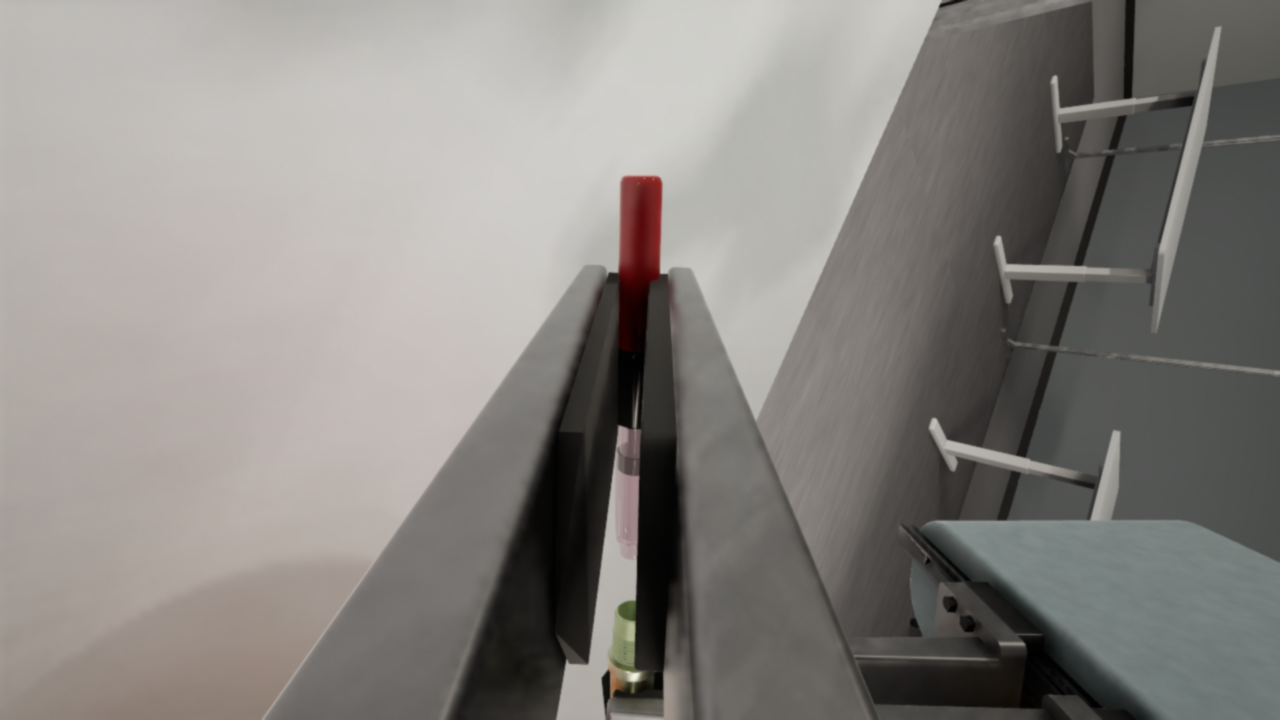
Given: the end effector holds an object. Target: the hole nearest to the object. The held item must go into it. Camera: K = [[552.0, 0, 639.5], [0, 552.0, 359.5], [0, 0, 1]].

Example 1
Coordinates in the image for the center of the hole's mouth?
(634, 610)
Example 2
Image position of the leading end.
(632, 550)
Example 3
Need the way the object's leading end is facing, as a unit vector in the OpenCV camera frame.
[-0.02, 0.93, 0.38]
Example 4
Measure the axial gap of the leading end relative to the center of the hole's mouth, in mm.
17.3
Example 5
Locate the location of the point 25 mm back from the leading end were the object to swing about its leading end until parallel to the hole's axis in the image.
(636, 429)
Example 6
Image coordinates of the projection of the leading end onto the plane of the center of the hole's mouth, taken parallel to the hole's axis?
(630, 628)
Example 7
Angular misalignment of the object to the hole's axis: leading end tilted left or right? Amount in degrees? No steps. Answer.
0.2° right
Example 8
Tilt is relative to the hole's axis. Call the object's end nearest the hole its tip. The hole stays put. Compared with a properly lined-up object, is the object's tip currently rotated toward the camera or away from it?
The tip is rotated 12.7° away from the camera.
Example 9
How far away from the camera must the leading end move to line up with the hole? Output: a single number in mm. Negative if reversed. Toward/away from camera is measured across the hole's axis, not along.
6.0
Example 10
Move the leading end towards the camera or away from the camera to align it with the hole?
away
